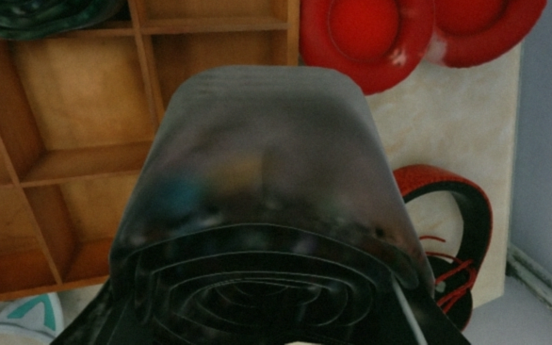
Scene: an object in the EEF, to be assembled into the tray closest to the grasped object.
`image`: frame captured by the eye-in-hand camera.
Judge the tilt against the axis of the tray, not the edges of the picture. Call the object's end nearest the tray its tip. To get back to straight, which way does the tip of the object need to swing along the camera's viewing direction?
Away from the camera

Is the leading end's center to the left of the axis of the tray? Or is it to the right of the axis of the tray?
Right

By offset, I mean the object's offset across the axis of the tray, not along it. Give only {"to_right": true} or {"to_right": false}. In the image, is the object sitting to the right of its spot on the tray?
{"to_right": true}

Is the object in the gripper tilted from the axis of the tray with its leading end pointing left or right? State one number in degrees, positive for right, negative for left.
+18

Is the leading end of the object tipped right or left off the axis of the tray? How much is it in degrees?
18° right
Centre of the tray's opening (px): (223,101)
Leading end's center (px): (267,151)
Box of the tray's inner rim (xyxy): [141, 28, 288, 166]
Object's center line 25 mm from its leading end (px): (267,196)
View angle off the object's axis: 43°
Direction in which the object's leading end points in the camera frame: [0.00, -0.69, 0.72]
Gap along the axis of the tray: 74.4 mm
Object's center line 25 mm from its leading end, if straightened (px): (282,181)
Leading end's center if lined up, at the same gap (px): (242,154)
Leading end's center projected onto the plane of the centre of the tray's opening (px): (240,99)
